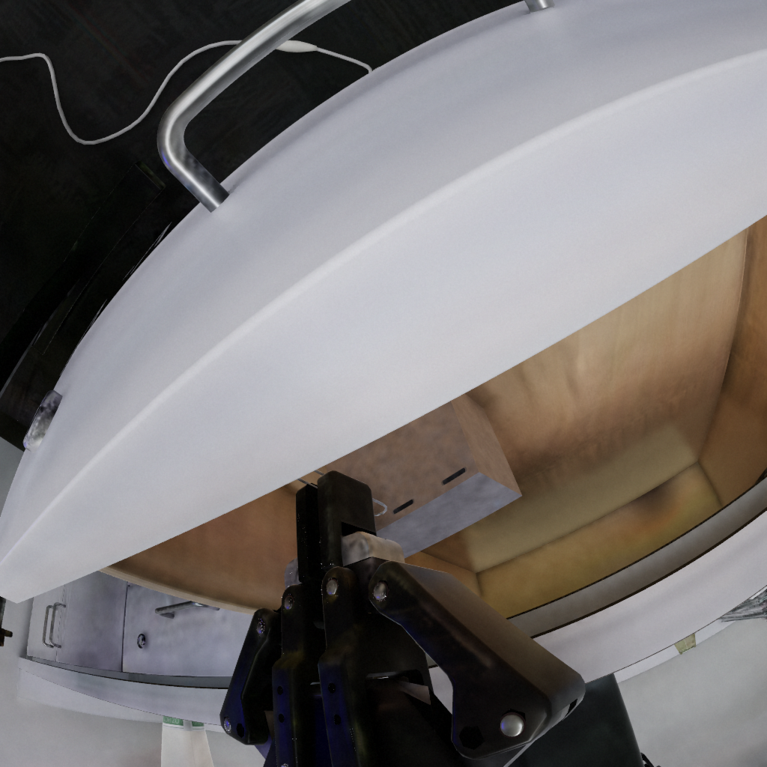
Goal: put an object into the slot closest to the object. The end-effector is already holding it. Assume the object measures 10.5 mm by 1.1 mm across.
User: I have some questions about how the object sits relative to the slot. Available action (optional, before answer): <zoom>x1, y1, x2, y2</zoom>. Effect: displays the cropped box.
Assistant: <zoom>340, 470, 440, 570</zoom>
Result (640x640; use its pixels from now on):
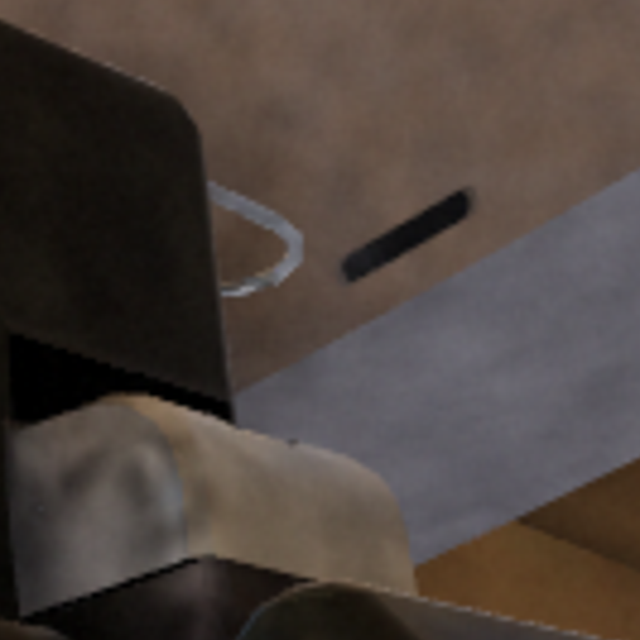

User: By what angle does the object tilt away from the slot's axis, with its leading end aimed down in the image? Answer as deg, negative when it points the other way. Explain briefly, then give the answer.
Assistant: Leading end at (279, 278)
10 mm back along its center line: (172, 229)
If it were straight, that would be at (173, 244)
The difference has a component of 13.8 px up in the image
At about 15.42 px/mm, that's 13.8 / 15.42 = 0.9 mm
Its tail end leans asin(0.9 / 10) = 5° that way, so its leading end points down in the image
=> 5

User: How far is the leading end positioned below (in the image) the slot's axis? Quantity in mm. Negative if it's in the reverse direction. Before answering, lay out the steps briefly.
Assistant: Leading end at (279, 278), slot at (405, 237)
Gap along the axis ≈ 9.9 mm
Pushed straight in, it lands at (376, 309)
Its miss has a component of 77.2 px down in the image
Scale that way ≈ 14.25 px/mm
Offset = 77.2 / 14.25 = 5.4 mm
=> 5.4

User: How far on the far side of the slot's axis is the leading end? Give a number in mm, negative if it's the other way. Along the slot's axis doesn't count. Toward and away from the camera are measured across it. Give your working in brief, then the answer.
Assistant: Leading end at (279, 278), slot at (405, 237)
Gap along the axis ≈ 9.9 mm
Pushed straight in, it lands at (376, 309)
Its miss has a component of 3.7 px farther from the camera
Scale that way ≈ 10.7 px/mm
Offset = 3.7 / 10.7 = 0.3 mm
=> 0.3

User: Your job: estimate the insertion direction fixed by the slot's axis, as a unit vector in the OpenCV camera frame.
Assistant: [0.67, 0.44, 0.60]

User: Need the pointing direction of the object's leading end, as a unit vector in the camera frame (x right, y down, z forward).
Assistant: [0.68, 0.52, 0.52]

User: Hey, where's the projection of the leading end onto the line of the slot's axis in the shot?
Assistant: (309, 204)
